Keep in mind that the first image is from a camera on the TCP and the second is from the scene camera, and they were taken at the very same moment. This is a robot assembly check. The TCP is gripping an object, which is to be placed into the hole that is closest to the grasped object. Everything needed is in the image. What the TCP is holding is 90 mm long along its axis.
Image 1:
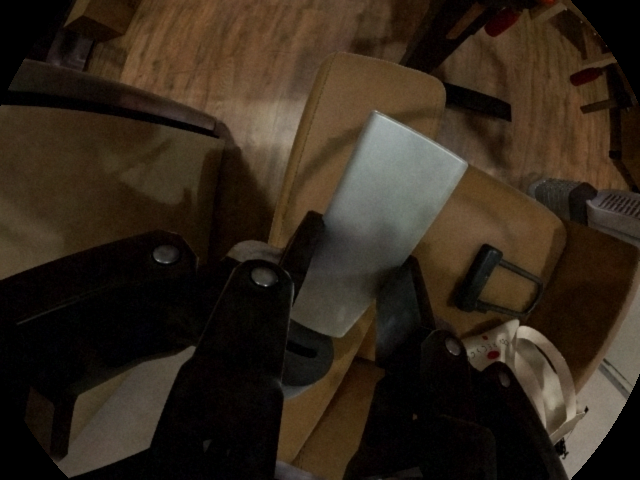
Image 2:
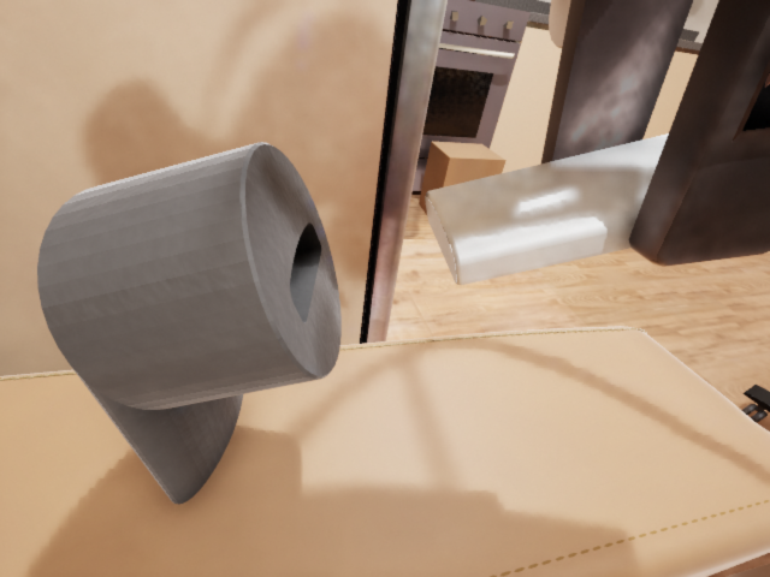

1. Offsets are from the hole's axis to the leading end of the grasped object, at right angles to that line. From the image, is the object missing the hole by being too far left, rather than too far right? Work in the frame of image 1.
No
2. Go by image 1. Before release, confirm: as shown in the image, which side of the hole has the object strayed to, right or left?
Right
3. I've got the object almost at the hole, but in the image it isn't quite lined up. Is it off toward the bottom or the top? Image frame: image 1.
bottom
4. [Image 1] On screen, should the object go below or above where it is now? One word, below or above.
above
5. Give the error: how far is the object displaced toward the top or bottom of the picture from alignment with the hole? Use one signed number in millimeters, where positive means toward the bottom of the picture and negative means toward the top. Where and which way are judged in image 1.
+2.4 mm
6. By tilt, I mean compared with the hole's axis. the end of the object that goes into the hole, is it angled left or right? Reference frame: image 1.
right
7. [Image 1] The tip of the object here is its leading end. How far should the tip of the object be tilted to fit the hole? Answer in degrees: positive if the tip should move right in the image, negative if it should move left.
-2°
